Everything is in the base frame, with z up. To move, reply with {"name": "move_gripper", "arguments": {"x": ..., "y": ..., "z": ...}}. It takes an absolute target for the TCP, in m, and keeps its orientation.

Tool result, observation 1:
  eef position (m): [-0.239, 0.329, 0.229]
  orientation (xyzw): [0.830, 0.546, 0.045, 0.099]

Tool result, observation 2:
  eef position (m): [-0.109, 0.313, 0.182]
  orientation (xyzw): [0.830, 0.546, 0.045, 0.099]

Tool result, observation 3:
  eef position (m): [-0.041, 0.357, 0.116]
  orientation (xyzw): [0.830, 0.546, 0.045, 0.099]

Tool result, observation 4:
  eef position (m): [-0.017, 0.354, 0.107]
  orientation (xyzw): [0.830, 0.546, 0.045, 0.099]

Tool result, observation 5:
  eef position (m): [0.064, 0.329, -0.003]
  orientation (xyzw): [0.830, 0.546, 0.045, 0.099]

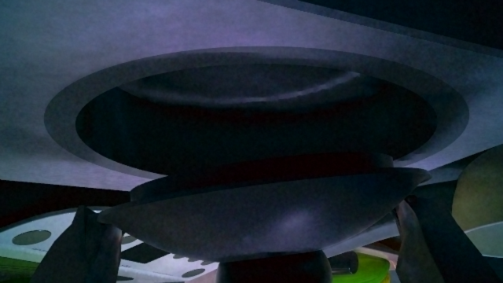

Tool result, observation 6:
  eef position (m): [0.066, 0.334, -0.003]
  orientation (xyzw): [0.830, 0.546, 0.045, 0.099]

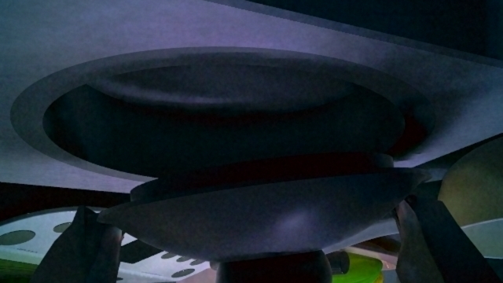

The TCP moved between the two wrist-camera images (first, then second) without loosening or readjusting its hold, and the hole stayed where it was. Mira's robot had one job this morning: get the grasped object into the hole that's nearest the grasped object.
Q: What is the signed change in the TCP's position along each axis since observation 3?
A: [0.107, -0.023, -0.119]
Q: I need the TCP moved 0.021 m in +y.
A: {"name": "move_gripper", "arguments": {"x": 0.066, "y": 0.355, "z": -0.003}}
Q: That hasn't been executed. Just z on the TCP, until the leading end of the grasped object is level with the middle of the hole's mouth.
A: {"name": "move_gripper", "arguments": {"x": 0.066, "y": 0.334, "z": -0.009}}
